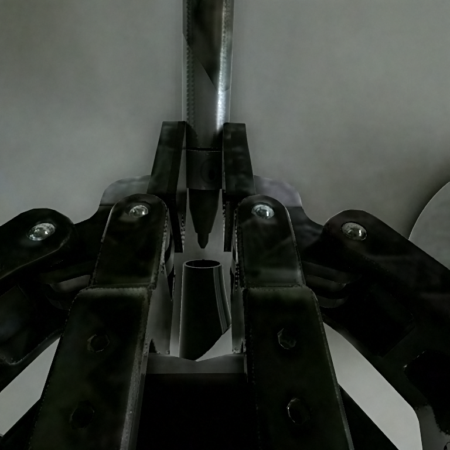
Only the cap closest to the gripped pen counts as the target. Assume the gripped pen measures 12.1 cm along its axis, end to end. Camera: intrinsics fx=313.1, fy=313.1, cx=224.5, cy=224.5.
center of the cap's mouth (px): [202, 263]
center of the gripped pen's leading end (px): [202, 248]
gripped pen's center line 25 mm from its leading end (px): [204, 181]
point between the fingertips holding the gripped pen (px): [204, 147]
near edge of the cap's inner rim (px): [202, 267]
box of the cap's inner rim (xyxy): [185, 259, 220, 267]
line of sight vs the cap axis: 77 degrees
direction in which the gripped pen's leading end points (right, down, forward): [-0.04, 0.95, 0.31]
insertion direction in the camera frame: [-0.01, 1.00, 0.10]
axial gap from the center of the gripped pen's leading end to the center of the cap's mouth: 7.3 mm
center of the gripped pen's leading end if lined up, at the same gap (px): [203, 245]
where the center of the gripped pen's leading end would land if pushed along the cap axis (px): [202, 267]
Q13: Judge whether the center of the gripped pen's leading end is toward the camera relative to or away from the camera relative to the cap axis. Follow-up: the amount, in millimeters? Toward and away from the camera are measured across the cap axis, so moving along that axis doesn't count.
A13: toward, 7.5 mm
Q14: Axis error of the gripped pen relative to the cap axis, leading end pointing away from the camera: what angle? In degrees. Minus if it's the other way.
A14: 13
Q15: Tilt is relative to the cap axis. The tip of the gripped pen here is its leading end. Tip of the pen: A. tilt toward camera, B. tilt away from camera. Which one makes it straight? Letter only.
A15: A
